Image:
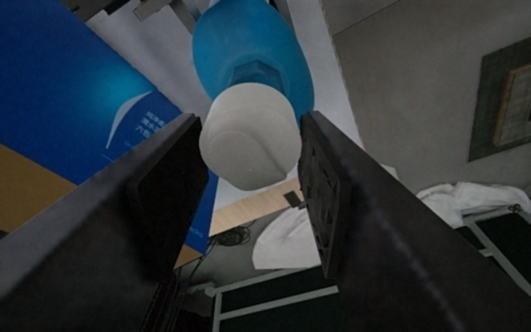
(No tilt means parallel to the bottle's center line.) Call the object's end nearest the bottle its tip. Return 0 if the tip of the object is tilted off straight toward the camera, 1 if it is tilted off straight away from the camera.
0
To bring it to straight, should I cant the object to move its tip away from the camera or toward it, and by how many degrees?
Tip away from the camera, 2°
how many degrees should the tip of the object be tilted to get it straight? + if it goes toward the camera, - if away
-2°
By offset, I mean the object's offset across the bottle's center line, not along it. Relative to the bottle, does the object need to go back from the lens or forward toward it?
Forward toward the lens, 1.9 mm.
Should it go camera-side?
Yes.
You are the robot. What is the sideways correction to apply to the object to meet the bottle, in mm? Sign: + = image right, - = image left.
+1.7 mm
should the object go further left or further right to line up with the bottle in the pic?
further right
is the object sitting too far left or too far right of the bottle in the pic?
too far left
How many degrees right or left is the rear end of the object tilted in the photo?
2° left.
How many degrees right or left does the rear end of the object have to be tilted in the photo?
2° right.
